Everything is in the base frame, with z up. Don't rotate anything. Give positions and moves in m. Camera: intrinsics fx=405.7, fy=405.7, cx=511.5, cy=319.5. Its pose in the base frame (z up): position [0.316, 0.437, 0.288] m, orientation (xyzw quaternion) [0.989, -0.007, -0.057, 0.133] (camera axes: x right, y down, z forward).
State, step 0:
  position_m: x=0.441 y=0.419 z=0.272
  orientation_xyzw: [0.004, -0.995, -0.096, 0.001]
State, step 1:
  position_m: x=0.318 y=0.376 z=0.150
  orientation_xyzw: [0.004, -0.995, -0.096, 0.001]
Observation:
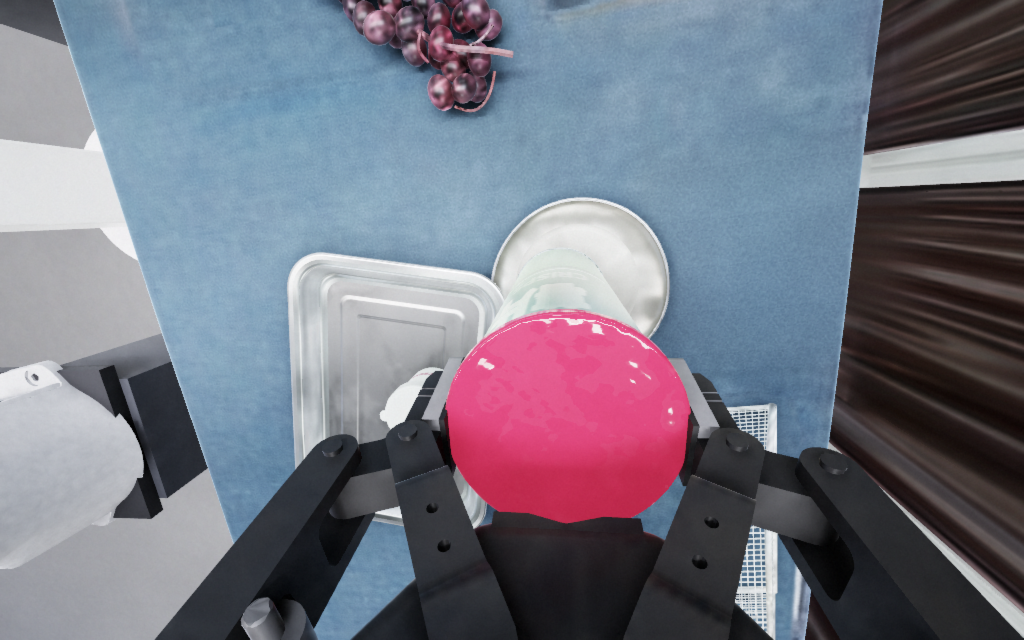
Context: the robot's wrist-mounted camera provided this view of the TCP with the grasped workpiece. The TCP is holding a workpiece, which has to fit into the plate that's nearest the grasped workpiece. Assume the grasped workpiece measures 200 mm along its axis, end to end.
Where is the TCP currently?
x=0.318 y=0.376 z=0.150
